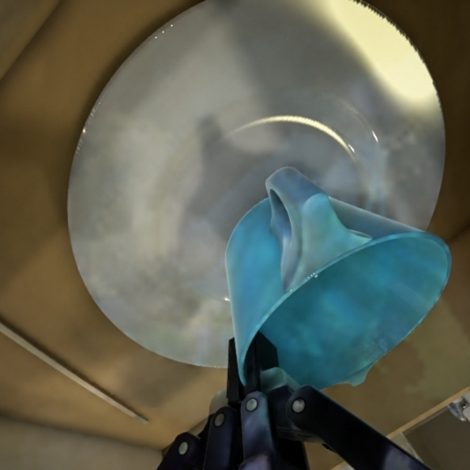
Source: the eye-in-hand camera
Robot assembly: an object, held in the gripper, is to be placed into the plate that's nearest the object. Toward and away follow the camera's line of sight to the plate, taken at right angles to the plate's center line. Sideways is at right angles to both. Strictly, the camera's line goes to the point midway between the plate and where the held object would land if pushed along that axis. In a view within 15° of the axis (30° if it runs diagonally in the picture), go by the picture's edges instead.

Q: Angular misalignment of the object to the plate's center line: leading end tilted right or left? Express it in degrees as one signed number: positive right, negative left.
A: -1
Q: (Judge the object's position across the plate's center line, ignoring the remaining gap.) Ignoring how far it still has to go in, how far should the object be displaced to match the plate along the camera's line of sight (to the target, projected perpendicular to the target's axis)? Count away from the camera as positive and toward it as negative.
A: +9.7 mm
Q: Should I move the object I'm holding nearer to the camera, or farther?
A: I should move it farther.
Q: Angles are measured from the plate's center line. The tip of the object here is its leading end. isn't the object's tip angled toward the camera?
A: yes
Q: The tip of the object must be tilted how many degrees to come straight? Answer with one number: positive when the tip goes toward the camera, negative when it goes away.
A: -8°
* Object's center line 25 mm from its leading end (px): (302, 273)
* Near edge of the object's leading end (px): (252, 205)
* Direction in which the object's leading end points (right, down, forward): [-0.38, -0.68, 0.62]
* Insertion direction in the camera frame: [-0.29, -0.62, 0.73]
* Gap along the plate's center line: 5.8 mm
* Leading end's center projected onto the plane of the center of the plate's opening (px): (277, 241)
